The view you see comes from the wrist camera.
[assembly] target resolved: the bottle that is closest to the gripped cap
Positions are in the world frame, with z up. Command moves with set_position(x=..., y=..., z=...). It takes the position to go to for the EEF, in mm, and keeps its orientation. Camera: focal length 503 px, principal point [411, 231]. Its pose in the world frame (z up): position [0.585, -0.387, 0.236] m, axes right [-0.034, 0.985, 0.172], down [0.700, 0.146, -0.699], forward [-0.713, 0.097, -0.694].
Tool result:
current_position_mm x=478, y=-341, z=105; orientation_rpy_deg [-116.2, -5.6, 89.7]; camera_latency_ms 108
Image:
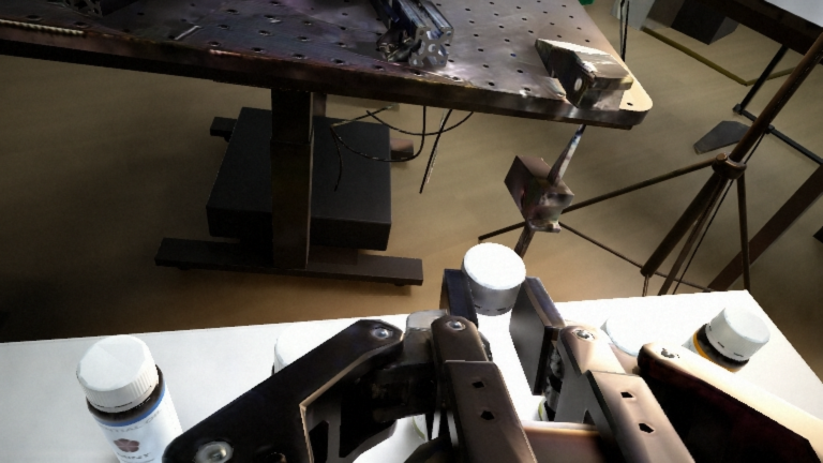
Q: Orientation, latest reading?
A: [-116.2, -5.6, 89.7]
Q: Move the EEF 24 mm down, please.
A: set_position(x=478, y=-341, z=81)
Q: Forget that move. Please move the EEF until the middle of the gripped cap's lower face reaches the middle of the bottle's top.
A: set_position(x=477, y=-337, z=70)
